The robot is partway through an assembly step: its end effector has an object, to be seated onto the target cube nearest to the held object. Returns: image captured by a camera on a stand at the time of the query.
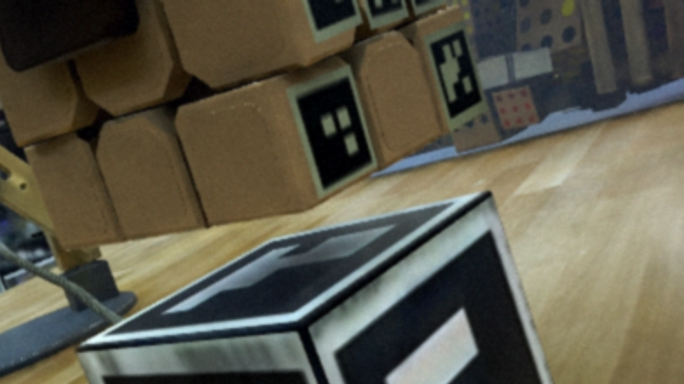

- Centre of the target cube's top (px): (281, 268)
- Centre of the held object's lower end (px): (279, 182)
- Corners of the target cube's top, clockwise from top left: (69, 348), (271, 237), (493, 187), (300, 324)
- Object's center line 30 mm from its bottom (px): (225, 12)
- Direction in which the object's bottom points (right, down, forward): [0.30, 0.93, 0.22]
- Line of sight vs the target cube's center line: 79 deg
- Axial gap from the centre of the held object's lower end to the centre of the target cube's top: 14.2 mm
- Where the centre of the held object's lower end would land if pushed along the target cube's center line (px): (307, 256)
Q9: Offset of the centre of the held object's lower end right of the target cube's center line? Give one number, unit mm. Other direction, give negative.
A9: 4.9
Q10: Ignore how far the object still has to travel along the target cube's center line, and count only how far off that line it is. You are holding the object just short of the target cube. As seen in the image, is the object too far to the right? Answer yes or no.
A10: Yes
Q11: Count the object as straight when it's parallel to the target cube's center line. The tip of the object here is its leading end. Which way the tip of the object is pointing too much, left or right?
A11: It points too much to the left.
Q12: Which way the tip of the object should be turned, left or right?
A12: It should be turned to the right.
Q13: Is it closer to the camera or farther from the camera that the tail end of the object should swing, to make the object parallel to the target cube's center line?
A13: Farther
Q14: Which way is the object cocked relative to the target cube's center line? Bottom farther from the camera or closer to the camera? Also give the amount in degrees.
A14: Farther, 3 deg
